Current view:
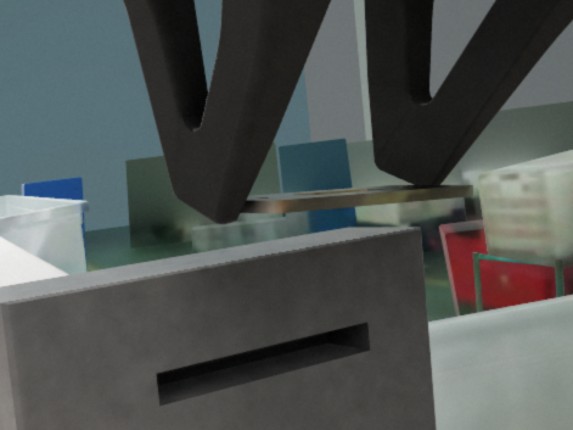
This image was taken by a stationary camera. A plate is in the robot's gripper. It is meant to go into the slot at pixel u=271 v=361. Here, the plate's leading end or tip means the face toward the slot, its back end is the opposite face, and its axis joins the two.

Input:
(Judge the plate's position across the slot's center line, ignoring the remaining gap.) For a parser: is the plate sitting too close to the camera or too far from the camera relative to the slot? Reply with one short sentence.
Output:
It is too far from the camera.
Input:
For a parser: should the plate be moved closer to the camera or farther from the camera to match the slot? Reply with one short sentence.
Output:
It should be moved closer to the camera.
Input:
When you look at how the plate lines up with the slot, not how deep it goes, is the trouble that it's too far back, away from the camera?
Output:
Yes
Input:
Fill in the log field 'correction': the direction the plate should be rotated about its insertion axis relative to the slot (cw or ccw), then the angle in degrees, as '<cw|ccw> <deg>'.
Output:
ccw 3
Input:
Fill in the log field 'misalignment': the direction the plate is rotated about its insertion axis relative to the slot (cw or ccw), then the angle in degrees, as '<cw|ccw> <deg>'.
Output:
cw 3
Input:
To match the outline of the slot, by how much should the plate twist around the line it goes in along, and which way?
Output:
Anticlockwise, 3°.
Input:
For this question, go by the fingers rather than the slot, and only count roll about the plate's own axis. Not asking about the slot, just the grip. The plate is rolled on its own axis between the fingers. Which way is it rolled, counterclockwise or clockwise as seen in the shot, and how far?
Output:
Clockwise, 4°
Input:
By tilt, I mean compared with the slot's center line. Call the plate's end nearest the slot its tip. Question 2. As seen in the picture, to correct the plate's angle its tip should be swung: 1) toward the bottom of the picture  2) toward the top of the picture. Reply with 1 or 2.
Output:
1
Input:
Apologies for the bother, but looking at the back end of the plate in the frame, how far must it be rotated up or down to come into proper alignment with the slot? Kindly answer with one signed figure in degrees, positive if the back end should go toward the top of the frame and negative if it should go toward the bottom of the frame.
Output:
+2°
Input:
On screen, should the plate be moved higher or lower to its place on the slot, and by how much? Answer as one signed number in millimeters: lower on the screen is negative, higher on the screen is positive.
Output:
-30.7 mm
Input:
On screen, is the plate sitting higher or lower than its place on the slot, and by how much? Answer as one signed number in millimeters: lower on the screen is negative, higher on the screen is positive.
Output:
+30.7 mm
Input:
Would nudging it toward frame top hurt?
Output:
Yes
